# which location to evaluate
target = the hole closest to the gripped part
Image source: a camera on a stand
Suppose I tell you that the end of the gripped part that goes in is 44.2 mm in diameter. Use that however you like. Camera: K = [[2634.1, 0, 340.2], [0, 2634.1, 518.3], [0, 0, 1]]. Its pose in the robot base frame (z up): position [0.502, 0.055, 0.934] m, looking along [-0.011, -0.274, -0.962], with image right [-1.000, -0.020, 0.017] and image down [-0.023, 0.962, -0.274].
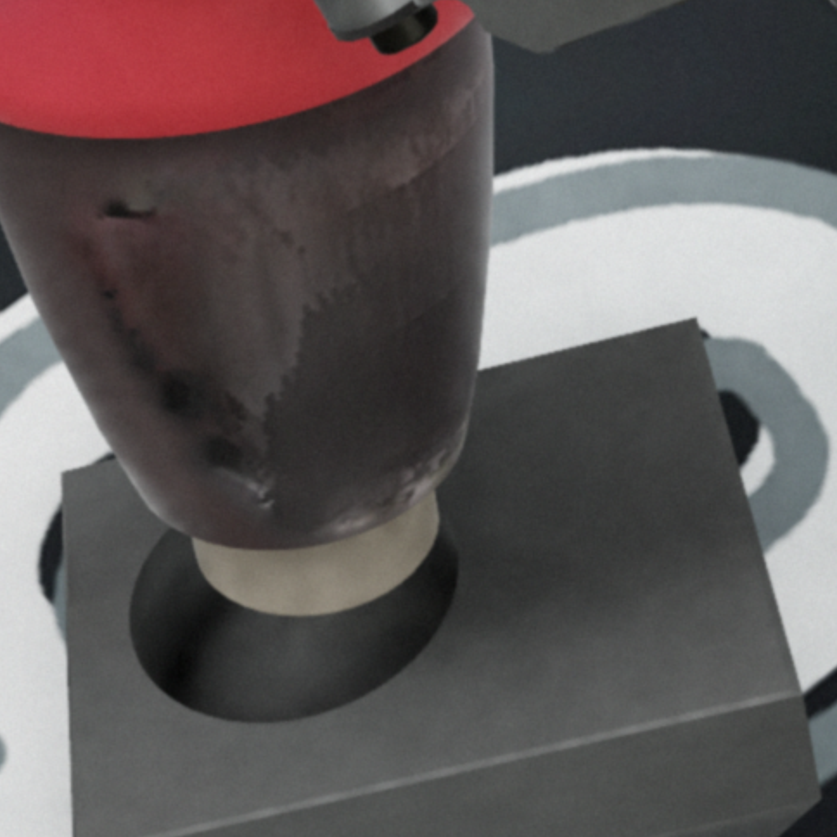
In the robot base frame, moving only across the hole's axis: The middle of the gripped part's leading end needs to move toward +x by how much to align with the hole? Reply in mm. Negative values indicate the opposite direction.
7.5
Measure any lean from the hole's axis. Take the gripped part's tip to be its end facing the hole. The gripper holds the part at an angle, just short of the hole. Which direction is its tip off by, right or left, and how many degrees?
Left, 7 degrees
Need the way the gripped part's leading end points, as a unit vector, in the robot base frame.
[-0.17, 0.55, -0.82]
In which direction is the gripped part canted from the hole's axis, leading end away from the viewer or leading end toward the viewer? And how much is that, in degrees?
6° toward
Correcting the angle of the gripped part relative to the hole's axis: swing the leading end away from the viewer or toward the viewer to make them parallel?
Away
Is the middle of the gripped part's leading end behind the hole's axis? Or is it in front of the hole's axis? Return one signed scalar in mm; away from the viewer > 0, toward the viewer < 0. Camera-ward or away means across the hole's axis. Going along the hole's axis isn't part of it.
-8.3
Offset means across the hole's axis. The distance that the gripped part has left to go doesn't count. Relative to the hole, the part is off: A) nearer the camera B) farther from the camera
A
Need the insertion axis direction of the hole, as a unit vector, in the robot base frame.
[-0.26, 0.43, -0.87]
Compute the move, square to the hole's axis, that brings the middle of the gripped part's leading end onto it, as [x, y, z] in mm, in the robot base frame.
[7.5, -4.8, -4.6]
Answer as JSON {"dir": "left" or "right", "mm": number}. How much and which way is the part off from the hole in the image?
{"dir": "right", "mm": 5.6}
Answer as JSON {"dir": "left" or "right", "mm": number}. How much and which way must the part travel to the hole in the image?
{"dir": "left", "mm": 5.6}
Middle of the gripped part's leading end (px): (317, 536)
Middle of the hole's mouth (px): (292, 585)
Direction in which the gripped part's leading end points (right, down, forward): [0.14, 0.76, 0.63]
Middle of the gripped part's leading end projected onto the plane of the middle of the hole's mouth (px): (346, 613)
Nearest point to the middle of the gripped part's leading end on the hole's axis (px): (262, 509)
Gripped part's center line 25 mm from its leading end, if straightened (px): (268, 405)
